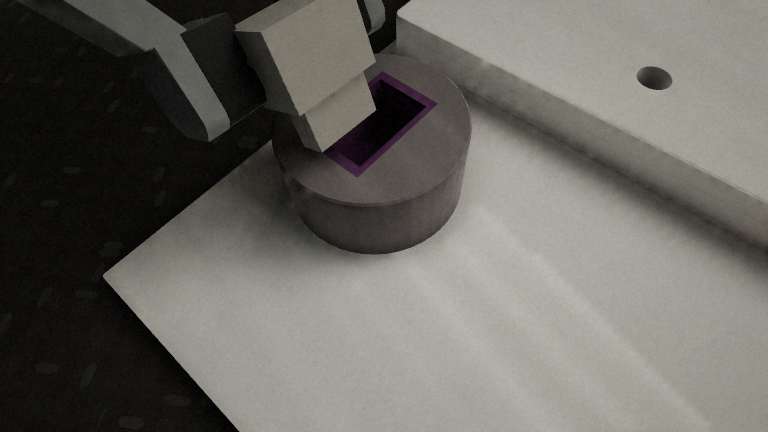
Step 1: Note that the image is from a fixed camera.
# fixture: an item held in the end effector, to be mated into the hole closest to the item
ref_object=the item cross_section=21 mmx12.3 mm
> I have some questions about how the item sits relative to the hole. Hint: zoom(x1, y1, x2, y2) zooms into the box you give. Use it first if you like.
zoom(110, 0, 530, 420)
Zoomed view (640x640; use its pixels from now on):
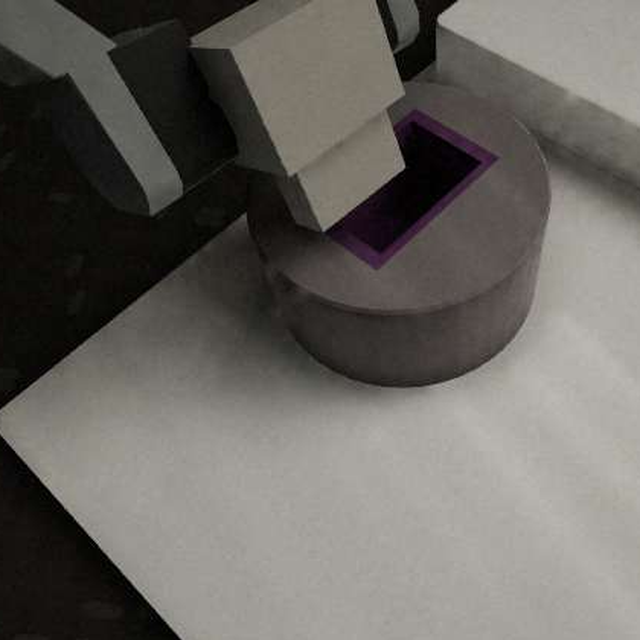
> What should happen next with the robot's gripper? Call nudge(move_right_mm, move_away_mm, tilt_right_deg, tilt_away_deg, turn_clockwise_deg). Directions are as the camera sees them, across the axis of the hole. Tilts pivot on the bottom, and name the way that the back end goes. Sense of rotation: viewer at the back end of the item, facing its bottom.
nudge(7.5, 7.4, 12, -20, 1)
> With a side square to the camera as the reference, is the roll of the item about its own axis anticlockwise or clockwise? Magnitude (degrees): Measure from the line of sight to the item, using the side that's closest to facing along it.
31° anticlockwise
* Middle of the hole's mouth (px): (397, 183)
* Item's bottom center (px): (347, 194)
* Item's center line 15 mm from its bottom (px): (306, 94)
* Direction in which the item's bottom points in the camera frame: [0.29, 0.73, 0.62]
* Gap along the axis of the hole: 0.71 cm
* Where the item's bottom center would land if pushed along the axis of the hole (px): (353, 226)
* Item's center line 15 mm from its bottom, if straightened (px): (331, 110)
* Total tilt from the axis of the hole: 23°
